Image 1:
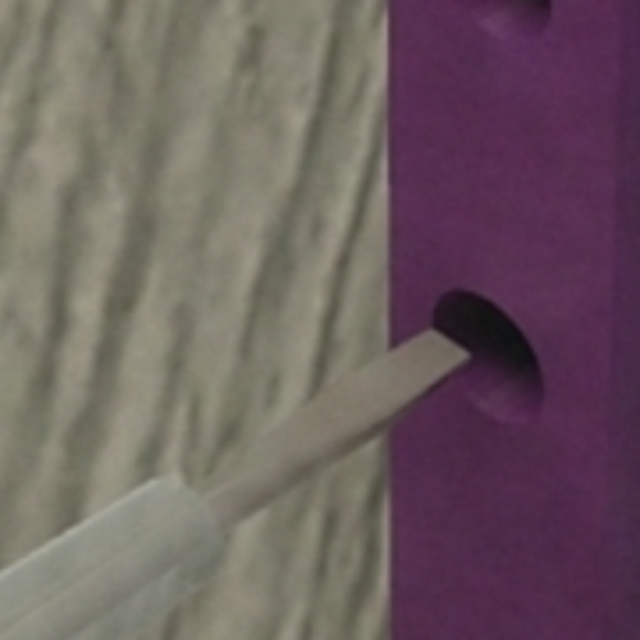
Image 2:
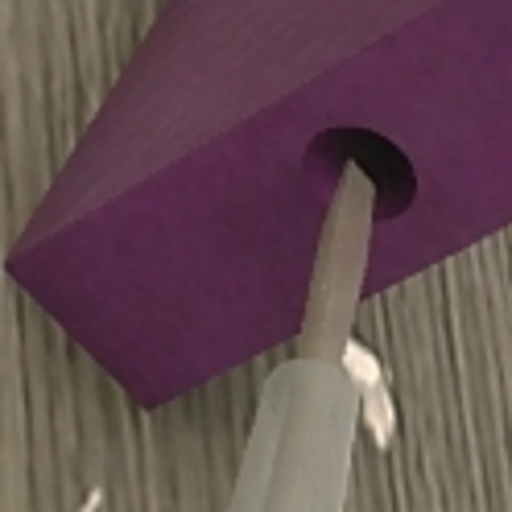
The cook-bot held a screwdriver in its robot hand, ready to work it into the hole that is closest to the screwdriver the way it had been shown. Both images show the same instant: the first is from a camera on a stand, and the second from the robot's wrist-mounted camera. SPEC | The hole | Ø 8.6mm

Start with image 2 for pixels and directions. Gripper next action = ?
Tilt the screwdriver's back end 9° left and 5° away from the camera, pivoting on its leading end. Move the screwdriver 2.0 mm away from the camera. Then push it straight in.

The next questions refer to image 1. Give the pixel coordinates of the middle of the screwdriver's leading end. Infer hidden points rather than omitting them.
[450, 345]

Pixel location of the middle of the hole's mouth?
[488, 357]

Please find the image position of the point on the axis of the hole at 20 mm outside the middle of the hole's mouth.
[232, 538]

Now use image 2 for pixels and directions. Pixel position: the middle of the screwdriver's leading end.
[360, 174]

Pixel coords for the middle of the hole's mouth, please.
[359, 174]

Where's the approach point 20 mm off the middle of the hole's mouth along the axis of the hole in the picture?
[268, 355]

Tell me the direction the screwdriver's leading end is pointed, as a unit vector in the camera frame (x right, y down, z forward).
[0.16, -0.63, 0.76]

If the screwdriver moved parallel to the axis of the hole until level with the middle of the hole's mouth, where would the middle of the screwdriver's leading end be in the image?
[369, 156]

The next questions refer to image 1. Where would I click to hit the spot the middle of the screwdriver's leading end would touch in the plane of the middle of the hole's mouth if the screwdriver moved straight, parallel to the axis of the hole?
[477, 326]

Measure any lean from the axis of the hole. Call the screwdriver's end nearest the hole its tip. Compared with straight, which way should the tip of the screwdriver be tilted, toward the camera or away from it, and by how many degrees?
Toward the camera, 10°

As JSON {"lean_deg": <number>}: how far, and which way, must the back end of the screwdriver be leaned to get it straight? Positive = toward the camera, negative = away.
{"lean_deg": -10}
